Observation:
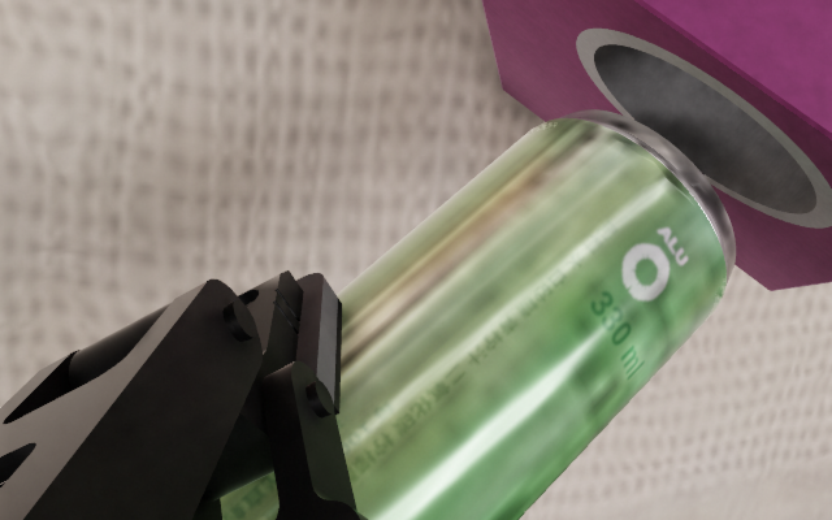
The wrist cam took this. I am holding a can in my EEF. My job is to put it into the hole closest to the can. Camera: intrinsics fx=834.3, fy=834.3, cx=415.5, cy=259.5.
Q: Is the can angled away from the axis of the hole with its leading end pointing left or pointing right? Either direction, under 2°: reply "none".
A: right
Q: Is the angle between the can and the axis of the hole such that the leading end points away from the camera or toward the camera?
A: away
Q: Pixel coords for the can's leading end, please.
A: (636, 203)
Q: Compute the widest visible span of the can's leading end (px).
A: 233 px
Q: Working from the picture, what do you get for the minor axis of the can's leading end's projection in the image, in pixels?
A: 127 px
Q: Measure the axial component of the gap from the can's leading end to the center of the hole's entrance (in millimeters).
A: 20.7 mm
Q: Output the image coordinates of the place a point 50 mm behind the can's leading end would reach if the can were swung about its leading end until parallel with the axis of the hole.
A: (494, 377)
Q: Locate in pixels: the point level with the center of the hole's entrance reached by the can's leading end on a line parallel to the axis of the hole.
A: (696, 130)
